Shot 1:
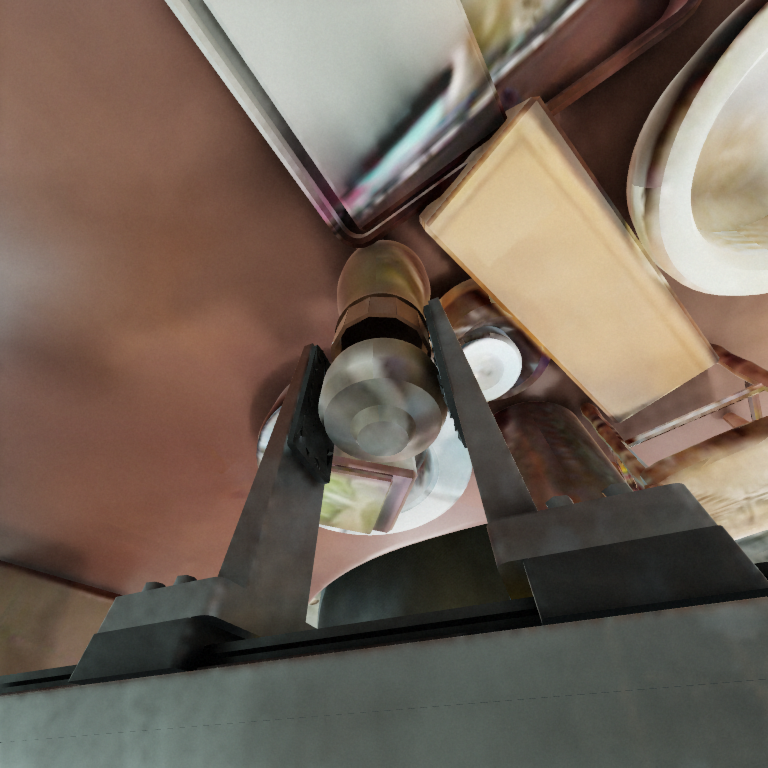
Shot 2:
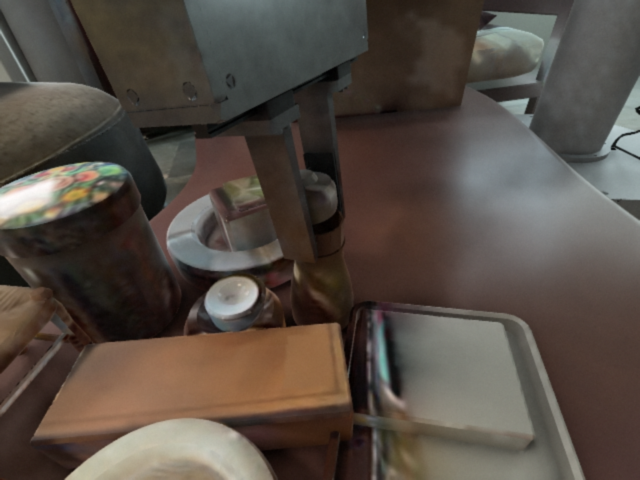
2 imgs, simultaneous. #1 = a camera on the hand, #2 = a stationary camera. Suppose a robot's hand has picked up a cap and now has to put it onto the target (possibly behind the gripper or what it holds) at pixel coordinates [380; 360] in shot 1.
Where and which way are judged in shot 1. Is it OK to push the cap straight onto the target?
No. Tilt the cap's back end 6° toward the camera, pivoting on its leading end. Move the cap 1 mm left and 8 mm toward the camera. Then push it straight on.
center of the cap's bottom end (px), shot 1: (383, 386)
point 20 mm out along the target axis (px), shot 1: (379, 391)
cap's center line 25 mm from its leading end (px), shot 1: (382, 436)
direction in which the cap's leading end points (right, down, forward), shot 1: [0.00, -0.62, 0.79]
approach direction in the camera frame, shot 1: [0.01, -0.54, 0.84]
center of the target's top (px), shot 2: (316, 219)
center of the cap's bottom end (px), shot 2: (307, 210)
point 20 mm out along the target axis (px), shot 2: (315, 193)
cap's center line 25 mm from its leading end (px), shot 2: (301, 176)
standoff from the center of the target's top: 4 mm
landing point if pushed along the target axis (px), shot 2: (307, 215)
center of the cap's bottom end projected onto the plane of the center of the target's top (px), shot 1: (383, 379)
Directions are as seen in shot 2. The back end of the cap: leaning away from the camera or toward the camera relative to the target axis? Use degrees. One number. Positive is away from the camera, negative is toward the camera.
4
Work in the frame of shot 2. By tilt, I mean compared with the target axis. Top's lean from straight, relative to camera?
4° away from the camera.
